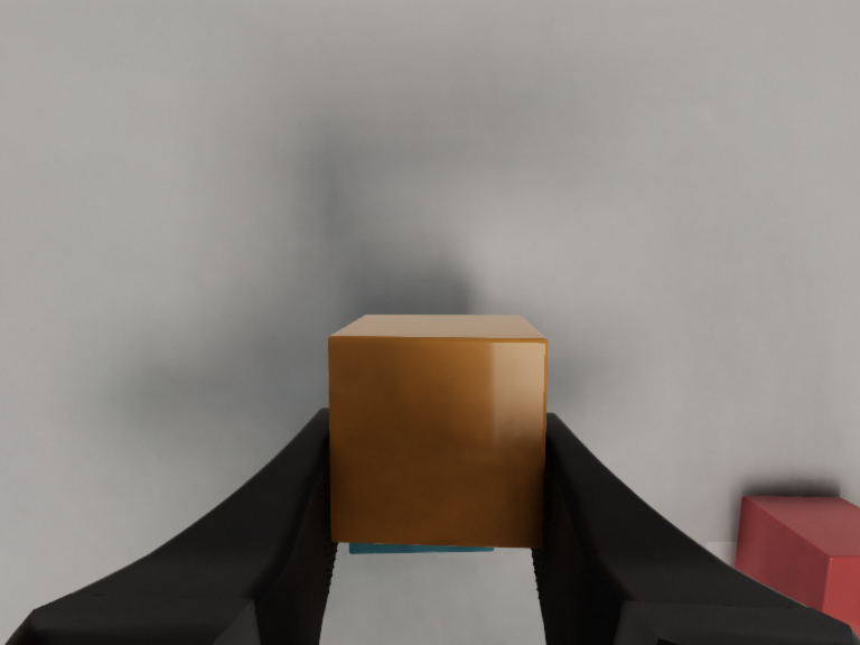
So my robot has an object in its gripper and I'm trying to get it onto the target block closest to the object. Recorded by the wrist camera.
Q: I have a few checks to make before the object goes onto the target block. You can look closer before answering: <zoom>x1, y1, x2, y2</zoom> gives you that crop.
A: <zoom>150, 90, 680, 620</zoom>
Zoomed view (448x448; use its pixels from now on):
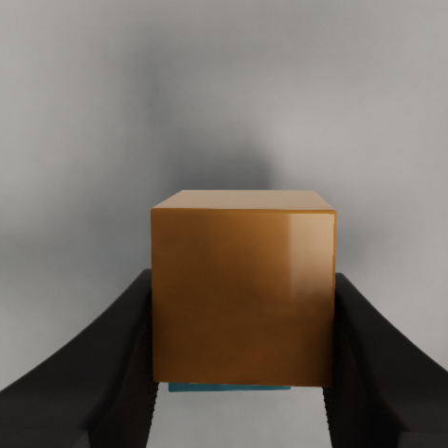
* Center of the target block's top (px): (231, 333)
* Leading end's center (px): (246, 254)
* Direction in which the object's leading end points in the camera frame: [0.05, -0.12, 0.99]
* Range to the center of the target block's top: 15.0 cm
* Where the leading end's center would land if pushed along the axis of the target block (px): (245, 251)
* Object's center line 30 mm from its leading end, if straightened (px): (259, 284)
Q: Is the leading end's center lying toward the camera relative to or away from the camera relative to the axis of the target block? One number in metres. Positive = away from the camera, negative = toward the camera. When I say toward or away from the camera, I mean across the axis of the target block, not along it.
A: -0.0246
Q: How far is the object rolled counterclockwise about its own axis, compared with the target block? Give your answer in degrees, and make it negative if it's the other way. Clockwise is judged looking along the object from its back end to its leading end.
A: 1
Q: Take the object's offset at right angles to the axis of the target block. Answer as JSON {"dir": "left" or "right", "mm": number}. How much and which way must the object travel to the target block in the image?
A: {"dir": "left", "mm": 10.8}
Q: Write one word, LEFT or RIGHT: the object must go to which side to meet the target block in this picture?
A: LEFT
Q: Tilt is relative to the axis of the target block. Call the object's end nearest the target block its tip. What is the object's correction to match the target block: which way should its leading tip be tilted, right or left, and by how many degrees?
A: Left, 7 degrees
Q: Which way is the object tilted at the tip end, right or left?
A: Right
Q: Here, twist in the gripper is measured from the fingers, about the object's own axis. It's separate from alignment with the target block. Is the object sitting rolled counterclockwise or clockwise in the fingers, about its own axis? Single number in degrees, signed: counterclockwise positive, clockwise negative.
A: 1
